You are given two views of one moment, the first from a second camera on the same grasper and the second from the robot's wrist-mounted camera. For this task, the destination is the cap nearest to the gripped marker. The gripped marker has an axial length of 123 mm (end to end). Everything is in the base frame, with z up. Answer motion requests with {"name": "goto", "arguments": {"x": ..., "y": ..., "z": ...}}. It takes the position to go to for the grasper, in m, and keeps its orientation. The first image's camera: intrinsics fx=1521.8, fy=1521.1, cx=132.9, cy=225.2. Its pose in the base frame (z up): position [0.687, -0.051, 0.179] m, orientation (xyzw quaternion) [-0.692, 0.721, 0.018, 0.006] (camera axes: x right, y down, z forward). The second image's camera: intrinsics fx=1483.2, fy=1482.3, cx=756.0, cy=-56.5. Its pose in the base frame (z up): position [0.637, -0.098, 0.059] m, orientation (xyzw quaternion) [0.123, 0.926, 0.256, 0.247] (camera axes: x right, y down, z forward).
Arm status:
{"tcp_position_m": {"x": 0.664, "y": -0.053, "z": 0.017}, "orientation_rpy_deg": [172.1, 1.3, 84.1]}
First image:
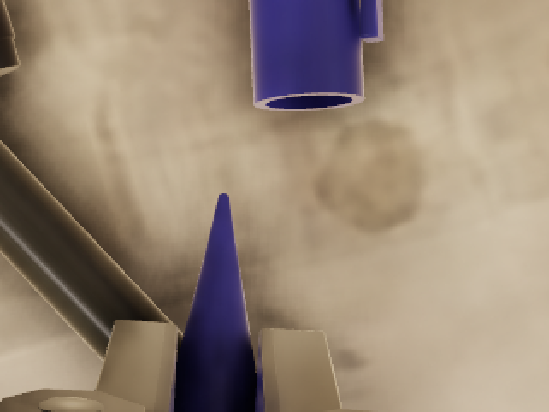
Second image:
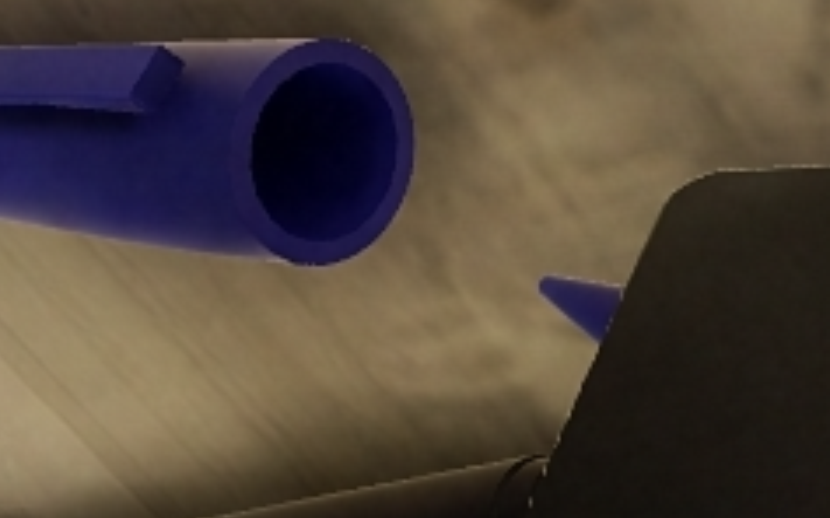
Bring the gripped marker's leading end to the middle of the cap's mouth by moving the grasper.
{"name": "goto", "arguments": {"x": 0.673, "y": -0.062, "z": 0.017}}
